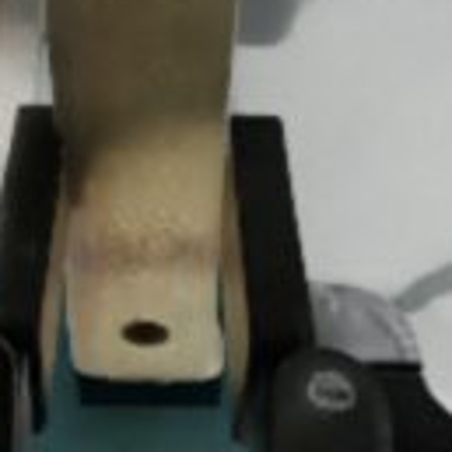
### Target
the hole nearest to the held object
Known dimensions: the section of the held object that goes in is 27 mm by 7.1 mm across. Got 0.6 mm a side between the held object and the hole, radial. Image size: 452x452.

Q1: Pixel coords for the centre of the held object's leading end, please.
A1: (148, 367)
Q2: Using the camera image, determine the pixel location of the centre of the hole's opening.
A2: (149, 385)
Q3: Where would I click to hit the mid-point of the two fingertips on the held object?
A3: (145, 156)
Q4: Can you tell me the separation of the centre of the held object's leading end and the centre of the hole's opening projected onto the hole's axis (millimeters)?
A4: 3.0 mm
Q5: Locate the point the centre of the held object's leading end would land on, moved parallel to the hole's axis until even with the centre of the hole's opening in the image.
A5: (148, 376)
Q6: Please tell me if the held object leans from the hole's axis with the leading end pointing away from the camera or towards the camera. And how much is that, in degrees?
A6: away, 3.9°
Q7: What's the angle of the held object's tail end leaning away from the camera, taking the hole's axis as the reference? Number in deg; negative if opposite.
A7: -3.9
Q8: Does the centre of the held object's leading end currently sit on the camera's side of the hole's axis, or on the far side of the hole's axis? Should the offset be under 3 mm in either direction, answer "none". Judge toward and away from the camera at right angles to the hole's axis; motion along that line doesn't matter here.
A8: none
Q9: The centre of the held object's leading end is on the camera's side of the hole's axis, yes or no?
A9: no
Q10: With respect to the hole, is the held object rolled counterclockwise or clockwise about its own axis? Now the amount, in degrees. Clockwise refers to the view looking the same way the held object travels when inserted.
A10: clockwise, 1.8°
